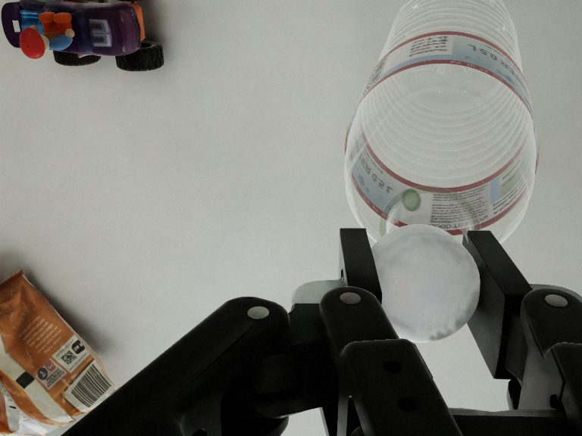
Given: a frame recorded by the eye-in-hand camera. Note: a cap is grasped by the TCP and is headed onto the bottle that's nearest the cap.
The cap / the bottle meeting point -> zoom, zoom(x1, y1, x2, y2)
zoom(310, 170, 510, 370)
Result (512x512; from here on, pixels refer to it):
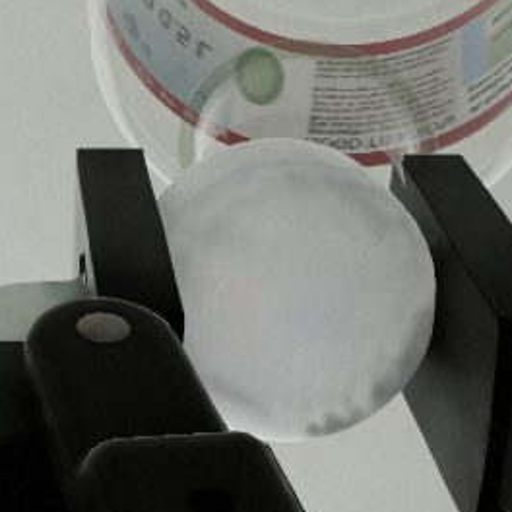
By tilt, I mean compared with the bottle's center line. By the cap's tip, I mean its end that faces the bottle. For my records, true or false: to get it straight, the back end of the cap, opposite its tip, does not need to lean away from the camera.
False
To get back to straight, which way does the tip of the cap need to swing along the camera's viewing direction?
Toward the camera
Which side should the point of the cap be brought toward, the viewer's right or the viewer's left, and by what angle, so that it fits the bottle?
The viewer's right, 12°
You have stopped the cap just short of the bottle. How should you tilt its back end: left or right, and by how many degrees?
Left, 12°
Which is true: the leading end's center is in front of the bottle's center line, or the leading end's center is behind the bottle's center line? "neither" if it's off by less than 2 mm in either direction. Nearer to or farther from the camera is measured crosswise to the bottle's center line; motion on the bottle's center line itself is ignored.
Behind
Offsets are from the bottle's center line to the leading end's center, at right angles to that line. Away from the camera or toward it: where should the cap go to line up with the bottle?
Toward it
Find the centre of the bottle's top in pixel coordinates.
[295, 205]
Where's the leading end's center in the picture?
[272, 275]
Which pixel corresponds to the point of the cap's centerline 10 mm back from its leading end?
[291, 303]
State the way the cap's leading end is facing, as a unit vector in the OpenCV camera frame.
[0.02, -0.17, 0.98]
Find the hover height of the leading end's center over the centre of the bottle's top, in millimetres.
8.2
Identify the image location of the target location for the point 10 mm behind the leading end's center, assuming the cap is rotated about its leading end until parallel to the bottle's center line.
[261, 336]
